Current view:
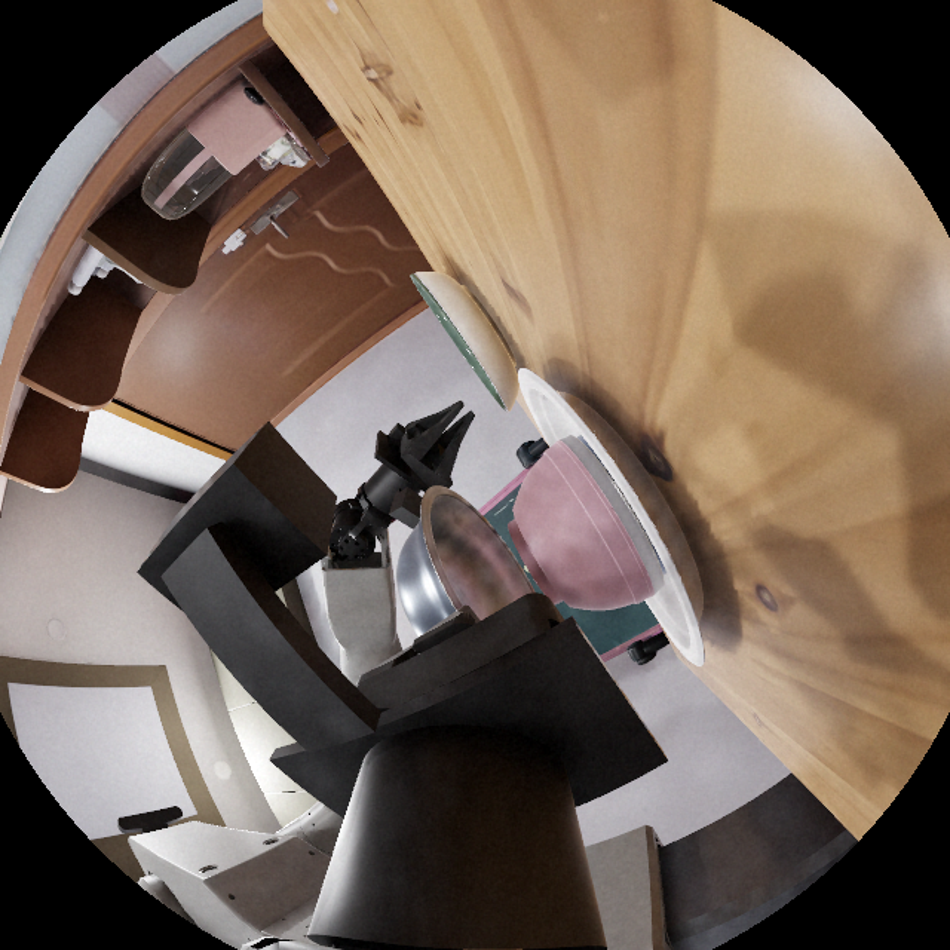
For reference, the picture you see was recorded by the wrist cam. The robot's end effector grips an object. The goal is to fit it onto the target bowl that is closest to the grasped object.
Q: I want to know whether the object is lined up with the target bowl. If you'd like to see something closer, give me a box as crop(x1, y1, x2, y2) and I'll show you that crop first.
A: crop(330, 400, 660, 730)
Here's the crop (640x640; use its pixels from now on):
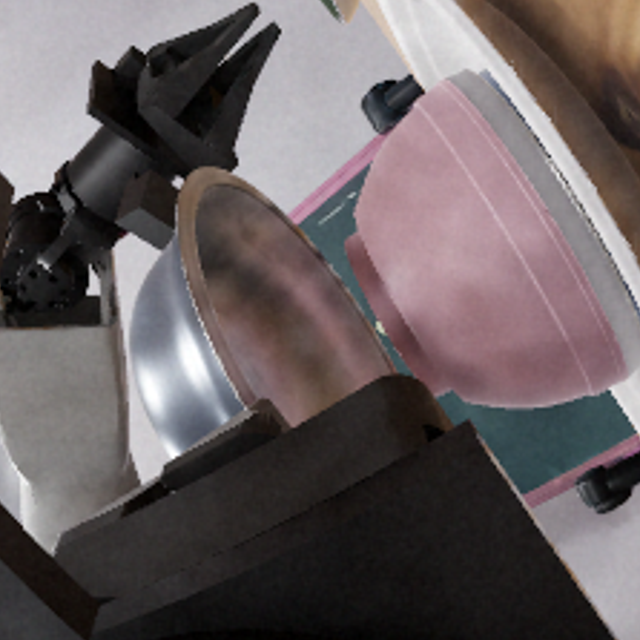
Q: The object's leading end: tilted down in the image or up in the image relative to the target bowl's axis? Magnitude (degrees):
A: 1° up
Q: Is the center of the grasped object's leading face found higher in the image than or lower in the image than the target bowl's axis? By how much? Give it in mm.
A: 3.4 mm higher
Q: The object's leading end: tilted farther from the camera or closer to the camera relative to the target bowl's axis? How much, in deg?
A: 5° closer
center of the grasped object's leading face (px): x=325, y=345
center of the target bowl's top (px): x=392, y=317
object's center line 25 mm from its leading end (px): x=270, y=378
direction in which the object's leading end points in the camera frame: [0.80, -0.56, -0.21]
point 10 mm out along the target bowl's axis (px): x=368, y=331
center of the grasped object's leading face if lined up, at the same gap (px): x=333, y=351
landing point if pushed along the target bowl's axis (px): x=385, y=310
